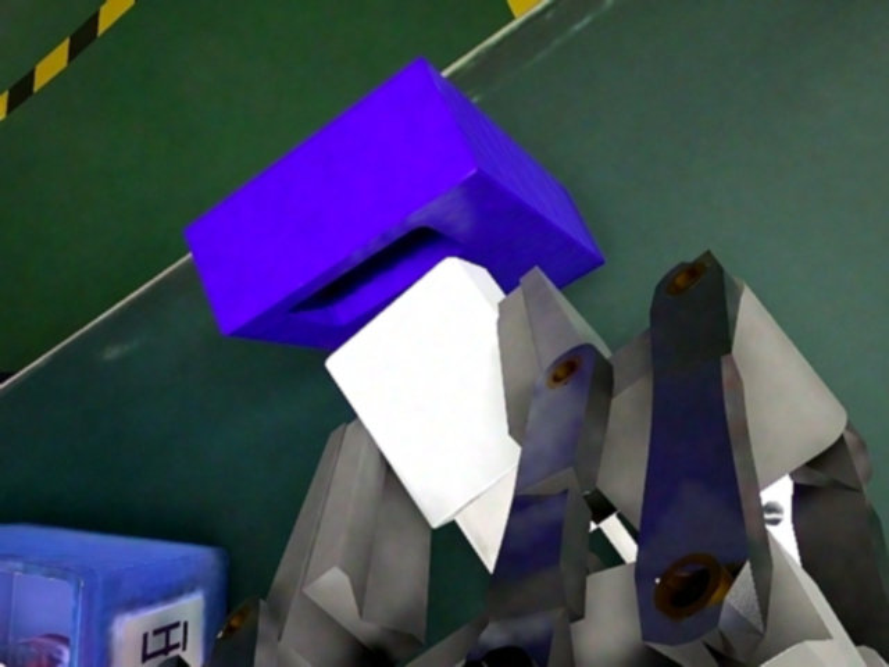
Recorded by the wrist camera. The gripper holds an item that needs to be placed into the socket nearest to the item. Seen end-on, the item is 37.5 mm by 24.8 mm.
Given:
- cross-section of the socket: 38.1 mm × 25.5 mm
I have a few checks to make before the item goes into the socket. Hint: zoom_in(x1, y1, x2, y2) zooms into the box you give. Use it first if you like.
zoom_in(170, 160, 560, 550)
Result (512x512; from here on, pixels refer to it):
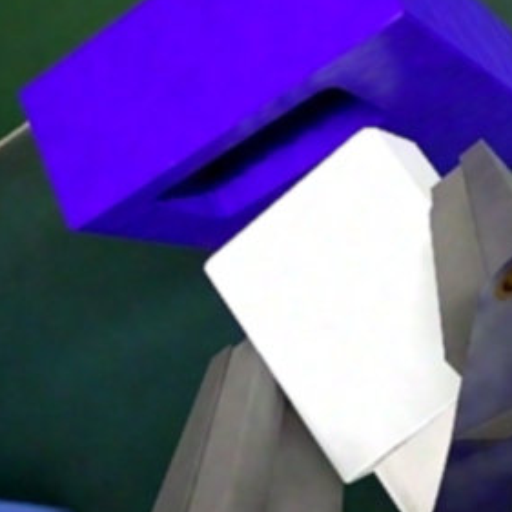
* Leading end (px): x=310, y=202
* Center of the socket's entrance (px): x=273, y=157
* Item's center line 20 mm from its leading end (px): x=376, y=296
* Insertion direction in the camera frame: [-0.40, -0.87, 0.27]
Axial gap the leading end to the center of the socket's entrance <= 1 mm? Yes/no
No
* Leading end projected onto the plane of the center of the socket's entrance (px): x=289, y=156
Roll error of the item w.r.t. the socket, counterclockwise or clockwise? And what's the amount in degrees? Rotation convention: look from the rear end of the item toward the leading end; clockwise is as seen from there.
1° clockwise
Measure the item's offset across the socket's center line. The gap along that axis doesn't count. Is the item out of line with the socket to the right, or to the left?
right
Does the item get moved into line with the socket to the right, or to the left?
left
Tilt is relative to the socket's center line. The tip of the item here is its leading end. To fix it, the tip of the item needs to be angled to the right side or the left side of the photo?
It needs to be angled to the right side.
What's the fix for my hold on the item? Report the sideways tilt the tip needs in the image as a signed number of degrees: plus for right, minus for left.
10°
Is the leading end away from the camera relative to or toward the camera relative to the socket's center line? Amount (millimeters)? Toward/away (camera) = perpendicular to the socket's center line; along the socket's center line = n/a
2 mm away
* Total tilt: 10°
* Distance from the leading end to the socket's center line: 3 mm
